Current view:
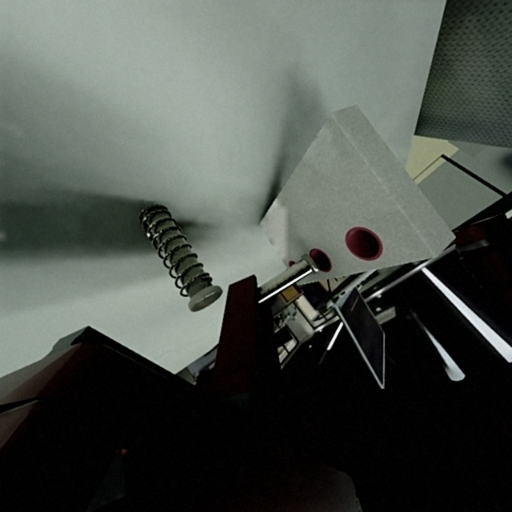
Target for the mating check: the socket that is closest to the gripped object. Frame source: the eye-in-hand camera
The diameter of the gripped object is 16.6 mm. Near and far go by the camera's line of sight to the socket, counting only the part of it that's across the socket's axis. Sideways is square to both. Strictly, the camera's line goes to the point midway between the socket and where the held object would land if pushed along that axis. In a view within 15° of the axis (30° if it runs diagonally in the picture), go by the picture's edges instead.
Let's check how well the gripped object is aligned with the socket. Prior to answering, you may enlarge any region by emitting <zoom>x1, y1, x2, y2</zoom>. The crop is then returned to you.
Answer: <zoom>210, 180, 340, 310</zoom>
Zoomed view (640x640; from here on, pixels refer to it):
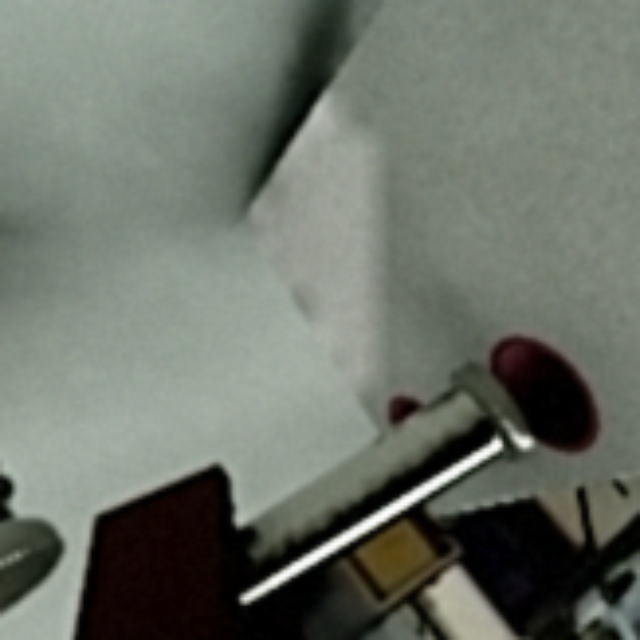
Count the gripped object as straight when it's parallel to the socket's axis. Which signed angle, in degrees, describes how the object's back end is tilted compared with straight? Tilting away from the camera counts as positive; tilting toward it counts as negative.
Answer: +18.9°
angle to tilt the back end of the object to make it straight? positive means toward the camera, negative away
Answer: +18.9°
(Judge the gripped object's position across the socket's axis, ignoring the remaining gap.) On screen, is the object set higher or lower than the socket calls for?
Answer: higher
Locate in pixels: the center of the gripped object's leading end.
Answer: [501, 404]
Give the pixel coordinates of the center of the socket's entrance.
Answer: [541, 395]
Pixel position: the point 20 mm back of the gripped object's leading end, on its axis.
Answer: [387, 478]
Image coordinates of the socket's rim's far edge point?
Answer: [515, 413]
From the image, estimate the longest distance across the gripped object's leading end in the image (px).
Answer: 115
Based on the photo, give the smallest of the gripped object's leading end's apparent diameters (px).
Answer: 28
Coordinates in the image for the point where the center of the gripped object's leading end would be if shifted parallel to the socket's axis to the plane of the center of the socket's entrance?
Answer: [538, 378]
